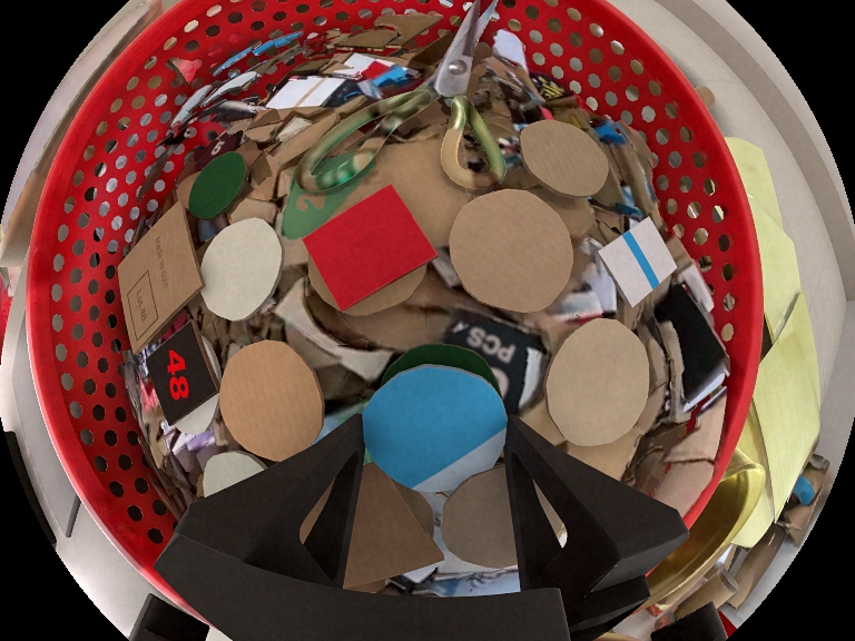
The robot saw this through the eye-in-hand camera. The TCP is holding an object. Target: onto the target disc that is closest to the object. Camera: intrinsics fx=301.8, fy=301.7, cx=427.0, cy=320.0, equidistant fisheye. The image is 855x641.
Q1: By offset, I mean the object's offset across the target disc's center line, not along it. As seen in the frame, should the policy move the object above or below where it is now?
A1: Above
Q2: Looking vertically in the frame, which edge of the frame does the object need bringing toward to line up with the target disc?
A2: The top edge
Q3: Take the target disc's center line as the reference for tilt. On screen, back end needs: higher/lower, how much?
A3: Higher, 11°
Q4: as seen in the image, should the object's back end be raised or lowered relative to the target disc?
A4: it should be raised.
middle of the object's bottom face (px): (434, 431)
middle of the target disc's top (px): (440, 405)
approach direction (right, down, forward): [0.01, 0.10, 0.99]
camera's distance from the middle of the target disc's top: 12.5 cm
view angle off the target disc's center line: 10°
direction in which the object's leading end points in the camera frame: [0.02, -0.09, 1.00]
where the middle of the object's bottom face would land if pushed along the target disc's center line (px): (434, 427)
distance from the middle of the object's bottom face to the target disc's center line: 9.5 mm
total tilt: 11°
